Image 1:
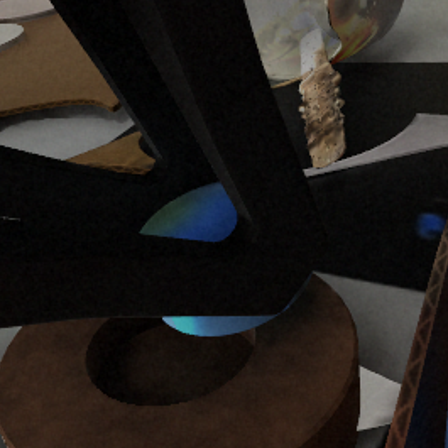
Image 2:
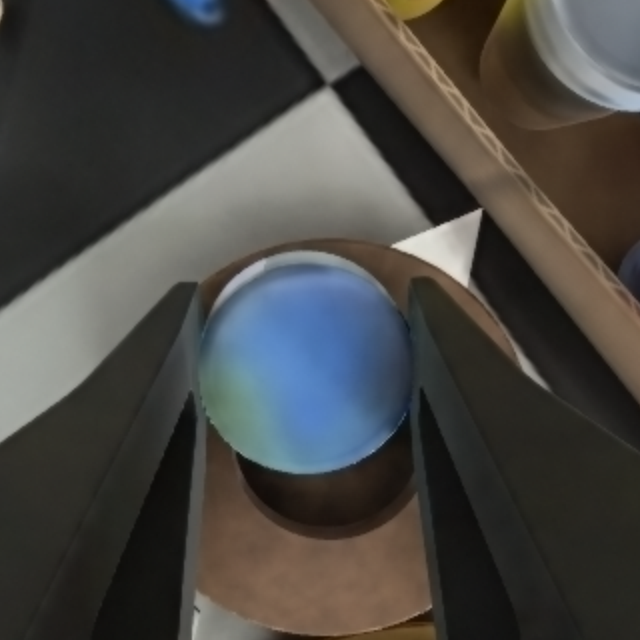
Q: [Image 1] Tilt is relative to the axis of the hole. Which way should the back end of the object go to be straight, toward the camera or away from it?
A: Away from the camera, by 3°.
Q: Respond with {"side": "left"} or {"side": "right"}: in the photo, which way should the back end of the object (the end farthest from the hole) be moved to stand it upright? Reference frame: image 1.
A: {"side": "right"}
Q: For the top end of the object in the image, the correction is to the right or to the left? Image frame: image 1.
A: right
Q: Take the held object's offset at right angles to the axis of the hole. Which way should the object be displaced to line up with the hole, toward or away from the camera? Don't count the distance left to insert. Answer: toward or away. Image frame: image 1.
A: toward
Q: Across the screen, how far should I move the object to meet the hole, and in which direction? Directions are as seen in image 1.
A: 13 mm to the left
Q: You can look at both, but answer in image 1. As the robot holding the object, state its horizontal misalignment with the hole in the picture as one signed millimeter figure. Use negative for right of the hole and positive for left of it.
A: -13 mm
